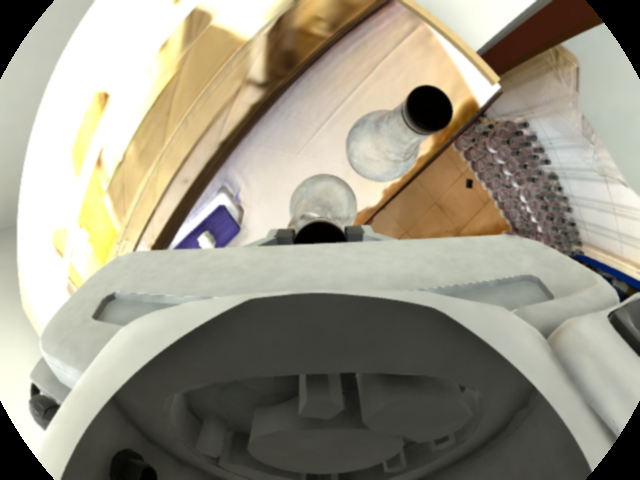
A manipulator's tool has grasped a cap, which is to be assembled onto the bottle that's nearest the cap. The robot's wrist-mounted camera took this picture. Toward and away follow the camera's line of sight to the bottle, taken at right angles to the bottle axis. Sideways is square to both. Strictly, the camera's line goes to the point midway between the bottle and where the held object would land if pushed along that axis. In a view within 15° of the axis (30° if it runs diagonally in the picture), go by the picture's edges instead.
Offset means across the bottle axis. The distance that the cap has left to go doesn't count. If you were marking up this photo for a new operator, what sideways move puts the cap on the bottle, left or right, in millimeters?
Left, 10.0 mm
